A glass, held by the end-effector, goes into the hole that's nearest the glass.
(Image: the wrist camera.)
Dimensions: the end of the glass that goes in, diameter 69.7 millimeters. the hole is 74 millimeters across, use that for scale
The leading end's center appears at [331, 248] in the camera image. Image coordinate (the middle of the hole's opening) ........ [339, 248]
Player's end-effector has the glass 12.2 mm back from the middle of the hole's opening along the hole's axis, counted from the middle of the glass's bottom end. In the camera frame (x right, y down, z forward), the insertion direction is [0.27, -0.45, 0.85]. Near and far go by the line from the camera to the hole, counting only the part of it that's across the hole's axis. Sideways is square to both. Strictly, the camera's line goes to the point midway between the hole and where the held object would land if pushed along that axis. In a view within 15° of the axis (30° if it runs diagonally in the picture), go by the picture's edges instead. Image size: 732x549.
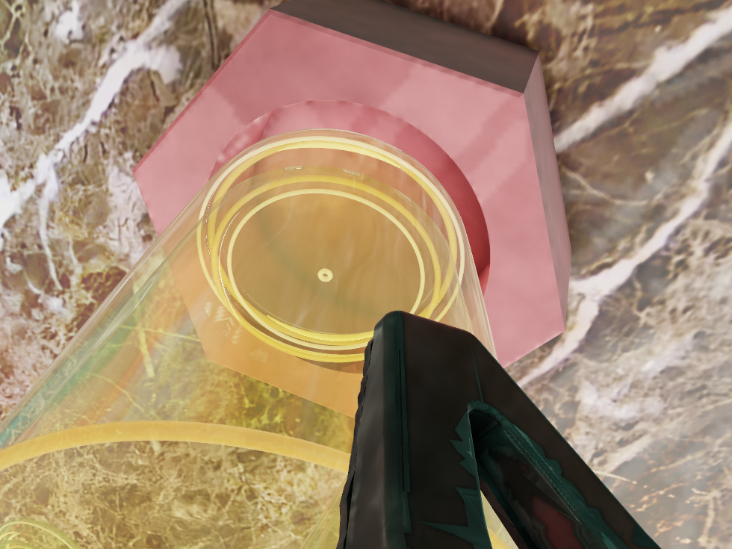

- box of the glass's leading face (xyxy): [200, 126, 466, 347]
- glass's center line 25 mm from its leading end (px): [314, 319]
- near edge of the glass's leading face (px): [404, 149]
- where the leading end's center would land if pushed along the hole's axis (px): [347, 227]
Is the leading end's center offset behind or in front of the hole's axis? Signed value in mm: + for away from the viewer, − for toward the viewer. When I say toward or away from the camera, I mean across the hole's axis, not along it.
-6
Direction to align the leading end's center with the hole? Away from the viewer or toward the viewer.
away
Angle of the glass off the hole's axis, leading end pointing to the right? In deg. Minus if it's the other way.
-13
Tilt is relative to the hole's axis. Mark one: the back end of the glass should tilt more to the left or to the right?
left
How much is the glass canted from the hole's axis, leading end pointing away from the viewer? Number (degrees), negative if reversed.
-2
